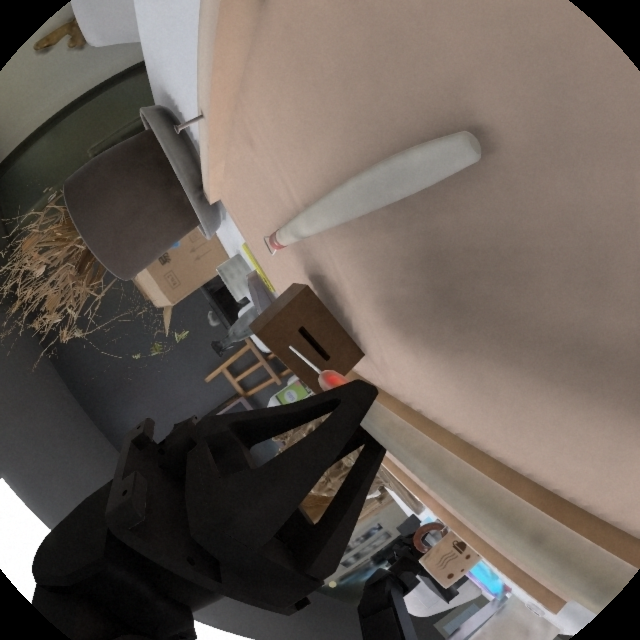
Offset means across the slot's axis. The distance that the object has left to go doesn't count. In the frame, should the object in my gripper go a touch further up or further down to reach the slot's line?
up
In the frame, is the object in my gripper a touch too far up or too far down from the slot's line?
down
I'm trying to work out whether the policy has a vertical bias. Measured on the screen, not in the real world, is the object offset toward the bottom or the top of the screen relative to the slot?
Bottom
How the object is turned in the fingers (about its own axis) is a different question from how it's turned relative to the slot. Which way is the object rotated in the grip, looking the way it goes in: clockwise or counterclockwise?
counterclockwise
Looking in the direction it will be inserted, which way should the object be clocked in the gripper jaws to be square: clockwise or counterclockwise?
Clockwise
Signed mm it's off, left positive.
9.3 mm
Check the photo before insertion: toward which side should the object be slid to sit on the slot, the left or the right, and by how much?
The right, 9.3 mm
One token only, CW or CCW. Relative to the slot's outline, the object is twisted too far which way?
CCW
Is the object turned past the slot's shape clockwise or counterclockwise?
counterclockwise
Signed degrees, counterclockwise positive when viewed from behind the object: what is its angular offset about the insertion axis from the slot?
+6.0
